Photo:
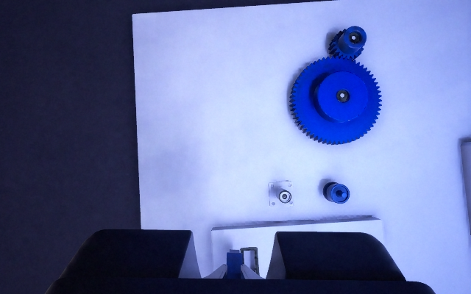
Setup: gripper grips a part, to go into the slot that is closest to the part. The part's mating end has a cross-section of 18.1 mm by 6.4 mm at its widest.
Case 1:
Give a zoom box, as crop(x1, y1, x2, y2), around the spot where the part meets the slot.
crop(170, 190, 270, 290)
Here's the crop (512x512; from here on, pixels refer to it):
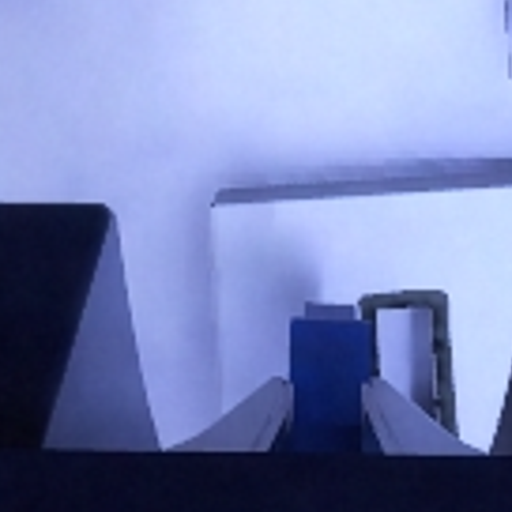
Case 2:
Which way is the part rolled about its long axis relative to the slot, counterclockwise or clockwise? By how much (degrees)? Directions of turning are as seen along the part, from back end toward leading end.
clockwise, 6°
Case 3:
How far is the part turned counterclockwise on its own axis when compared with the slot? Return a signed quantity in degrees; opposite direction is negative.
-6
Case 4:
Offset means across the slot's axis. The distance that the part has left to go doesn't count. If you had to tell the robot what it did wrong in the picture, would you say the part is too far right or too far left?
I'd say it's too far left.
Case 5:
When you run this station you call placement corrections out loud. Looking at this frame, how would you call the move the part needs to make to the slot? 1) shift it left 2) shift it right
2
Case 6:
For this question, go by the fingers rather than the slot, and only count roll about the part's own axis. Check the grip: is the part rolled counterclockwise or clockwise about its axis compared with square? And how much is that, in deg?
clockwise, 1°
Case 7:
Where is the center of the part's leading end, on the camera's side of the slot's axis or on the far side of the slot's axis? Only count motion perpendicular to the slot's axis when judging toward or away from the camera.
camera's side
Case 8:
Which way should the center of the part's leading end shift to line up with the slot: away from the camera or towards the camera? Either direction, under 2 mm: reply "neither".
away
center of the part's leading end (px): (327, 378)
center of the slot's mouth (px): (408, 382)
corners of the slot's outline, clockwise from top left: (375, 309), (432, 305), (442, 456), (384, 459)
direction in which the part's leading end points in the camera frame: [0.00, 0.06, 1.00]
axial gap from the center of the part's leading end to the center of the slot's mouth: 12.0 mm
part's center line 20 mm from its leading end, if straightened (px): (324, 448)
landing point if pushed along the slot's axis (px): (328, 344)
